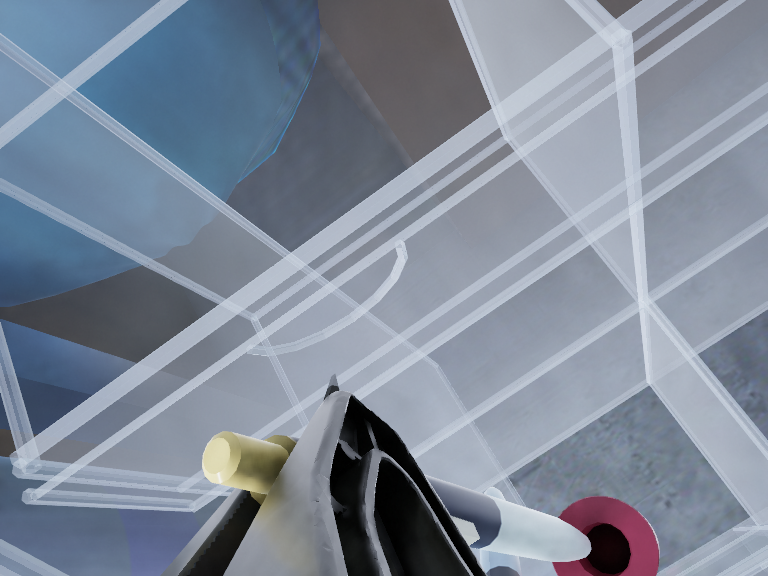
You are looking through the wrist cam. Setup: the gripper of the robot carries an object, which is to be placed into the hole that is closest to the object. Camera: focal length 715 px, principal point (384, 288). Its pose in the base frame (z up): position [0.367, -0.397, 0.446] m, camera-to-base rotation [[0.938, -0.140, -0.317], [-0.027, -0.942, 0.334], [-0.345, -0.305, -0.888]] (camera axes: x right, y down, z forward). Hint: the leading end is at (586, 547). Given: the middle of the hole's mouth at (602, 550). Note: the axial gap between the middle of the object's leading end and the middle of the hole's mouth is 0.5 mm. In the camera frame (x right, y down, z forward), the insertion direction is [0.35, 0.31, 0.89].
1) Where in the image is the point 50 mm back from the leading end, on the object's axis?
(519, 530)

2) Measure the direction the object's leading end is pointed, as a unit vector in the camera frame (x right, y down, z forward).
[0.52, 0.36, 0.78]

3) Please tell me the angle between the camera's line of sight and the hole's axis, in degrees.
4°

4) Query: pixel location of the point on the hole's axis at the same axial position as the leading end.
(602, 550)

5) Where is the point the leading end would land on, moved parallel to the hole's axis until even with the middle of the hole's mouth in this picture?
(586, 547)

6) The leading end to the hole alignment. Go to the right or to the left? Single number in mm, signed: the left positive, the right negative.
-4.2

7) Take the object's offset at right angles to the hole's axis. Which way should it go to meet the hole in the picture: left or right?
Right

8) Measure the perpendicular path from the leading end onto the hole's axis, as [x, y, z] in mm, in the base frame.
[4.2, -0.7, 0.0]

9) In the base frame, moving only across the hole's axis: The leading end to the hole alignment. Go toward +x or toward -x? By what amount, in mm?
+x, 4.2 mm

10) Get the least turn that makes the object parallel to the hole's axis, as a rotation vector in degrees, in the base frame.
[5, 11, 0]

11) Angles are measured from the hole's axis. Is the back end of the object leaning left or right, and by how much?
Left, 11°

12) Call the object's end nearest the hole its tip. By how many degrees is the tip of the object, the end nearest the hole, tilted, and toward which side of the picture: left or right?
11° to the right

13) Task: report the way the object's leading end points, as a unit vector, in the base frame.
[0.19, -0.09, -0.98]

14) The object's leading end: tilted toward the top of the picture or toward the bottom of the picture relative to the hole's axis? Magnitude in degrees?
down, 5°

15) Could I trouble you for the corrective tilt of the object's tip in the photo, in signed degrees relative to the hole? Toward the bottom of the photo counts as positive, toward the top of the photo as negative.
-5°

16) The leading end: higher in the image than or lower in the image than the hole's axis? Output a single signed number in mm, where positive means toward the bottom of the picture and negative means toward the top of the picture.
-0.6

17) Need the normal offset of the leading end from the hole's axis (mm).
4.2 mm

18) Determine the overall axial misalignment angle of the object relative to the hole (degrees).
12°
